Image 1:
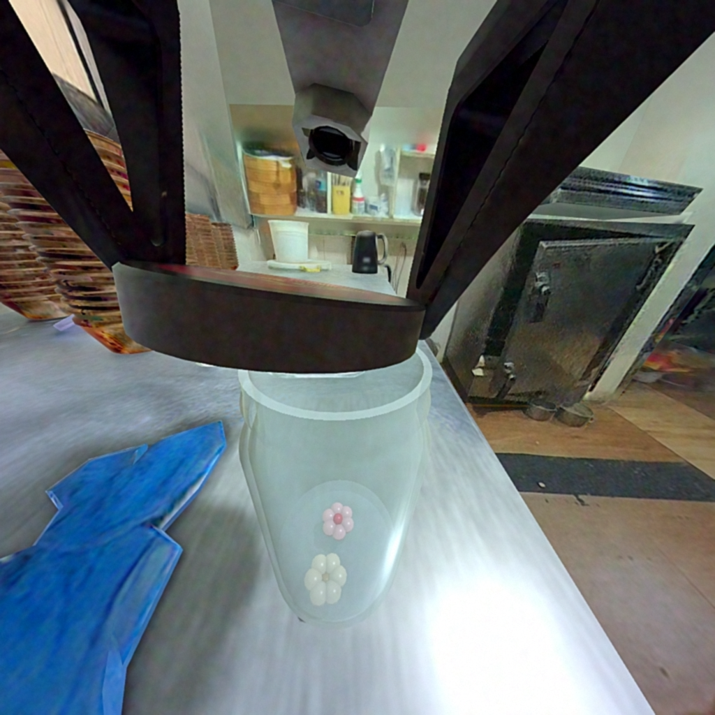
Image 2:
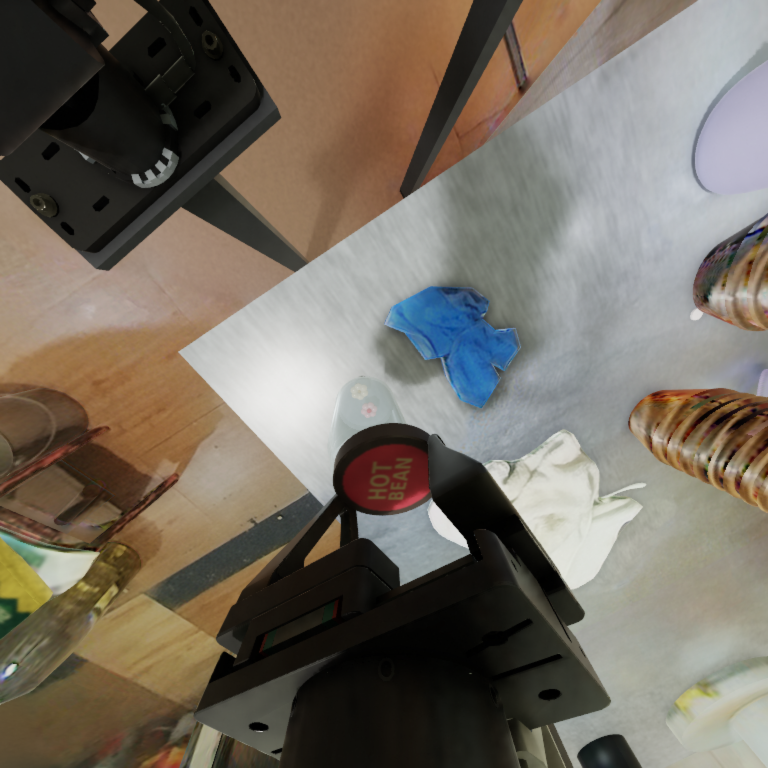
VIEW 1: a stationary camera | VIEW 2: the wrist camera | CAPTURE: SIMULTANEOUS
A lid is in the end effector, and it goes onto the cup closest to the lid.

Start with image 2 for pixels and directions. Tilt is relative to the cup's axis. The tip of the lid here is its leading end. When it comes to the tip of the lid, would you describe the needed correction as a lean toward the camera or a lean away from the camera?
Away
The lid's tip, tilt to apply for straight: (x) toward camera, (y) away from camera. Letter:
y
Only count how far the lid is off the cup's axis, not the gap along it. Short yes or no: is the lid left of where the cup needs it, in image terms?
No
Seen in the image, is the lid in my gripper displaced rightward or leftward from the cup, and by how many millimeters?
Rightward, 10.7 mm
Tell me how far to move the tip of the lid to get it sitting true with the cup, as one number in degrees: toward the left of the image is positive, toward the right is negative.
2°
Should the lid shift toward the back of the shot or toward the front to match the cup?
Toward the back
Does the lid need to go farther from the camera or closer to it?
Farther from the camera, by 7.4 mm.
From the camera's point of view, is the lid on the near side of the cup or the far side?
The near side.
